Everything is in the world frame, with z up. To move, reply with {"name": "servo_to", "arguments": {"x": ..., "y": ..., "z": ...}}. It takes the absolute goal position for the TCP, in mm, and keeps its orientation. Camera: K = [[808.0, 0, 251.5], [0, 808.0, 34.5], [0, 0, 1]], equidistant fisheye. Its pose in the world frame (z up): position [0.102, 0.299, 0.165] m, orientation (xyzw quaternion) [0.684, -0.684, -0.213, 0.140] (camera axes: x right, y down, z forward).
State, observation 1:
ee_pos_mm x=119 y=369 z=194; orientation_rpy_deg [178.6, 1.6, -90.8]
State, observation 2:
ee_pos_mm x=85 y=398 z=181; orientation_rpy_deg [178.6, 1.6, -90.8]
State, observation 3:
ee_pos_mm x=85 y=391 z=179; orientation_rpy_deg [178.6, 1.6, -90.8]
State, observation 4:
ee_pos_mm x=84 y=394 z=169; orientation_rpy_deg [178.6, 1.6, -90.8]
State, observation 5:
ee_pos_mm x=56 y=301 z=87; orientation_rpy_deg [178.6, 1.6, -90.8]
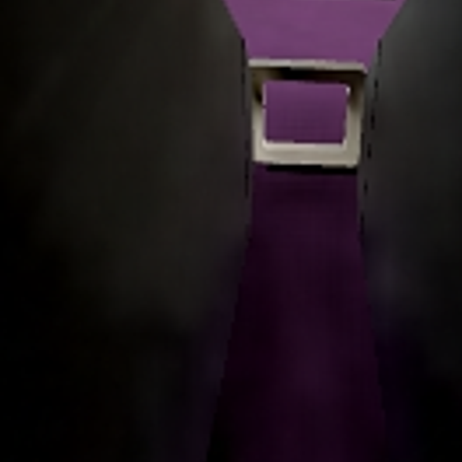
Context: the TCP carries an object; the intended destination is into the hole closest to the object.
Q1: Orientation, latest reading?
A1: [178.6, 1.6, -90.8]
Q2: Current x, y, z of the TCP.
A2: x=56 y=301 z=87
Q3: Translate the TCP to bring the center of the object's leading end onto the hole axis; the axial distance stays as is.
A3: {"name": "servo_to", "arguments": {"x": 56, "y": 296, "z": 84}}
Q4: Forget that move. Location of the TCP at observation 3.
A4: x=85 y=391 z=179
